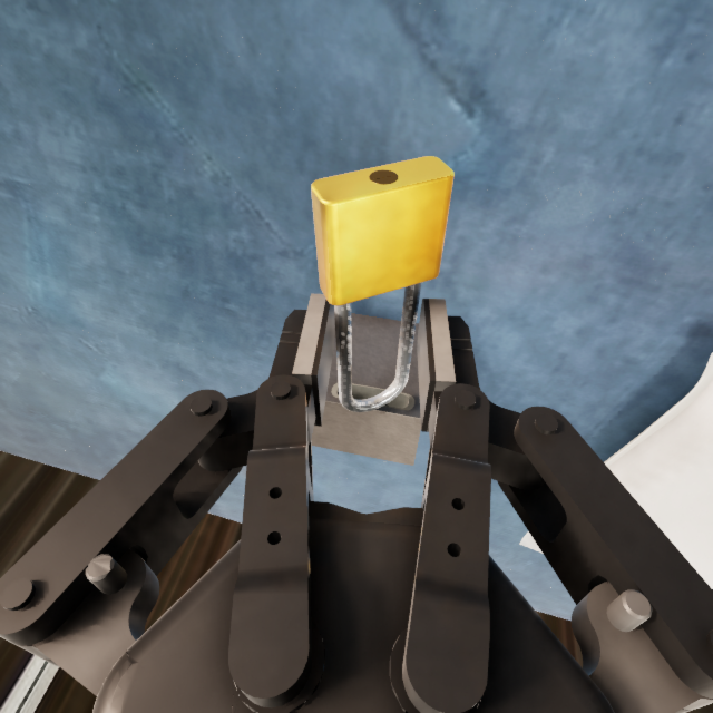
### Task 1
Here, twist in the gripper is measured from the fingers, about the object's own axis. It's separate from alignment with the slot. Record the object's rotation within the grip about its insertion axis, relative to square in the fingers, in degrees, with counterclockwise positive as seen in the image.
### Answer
+26°

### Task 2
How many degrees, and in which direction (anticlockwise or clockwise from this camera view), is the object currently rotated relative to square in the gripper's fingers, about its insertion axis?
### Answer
26°, anticlockwise

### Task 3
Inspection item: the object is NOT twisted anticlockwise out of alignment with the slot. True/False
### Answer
False

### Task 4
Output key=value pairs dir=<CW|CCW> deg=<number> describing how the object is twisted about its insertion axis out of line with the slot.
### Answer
dir=CCW deg=35

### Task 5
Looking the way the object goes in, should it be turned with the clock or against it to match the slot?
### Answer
With it

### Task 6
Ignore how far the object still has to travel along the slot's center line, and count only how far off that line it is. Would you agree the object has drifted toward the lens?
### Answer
Yes

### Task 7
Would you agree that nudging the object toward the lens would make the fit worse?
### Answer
Yes
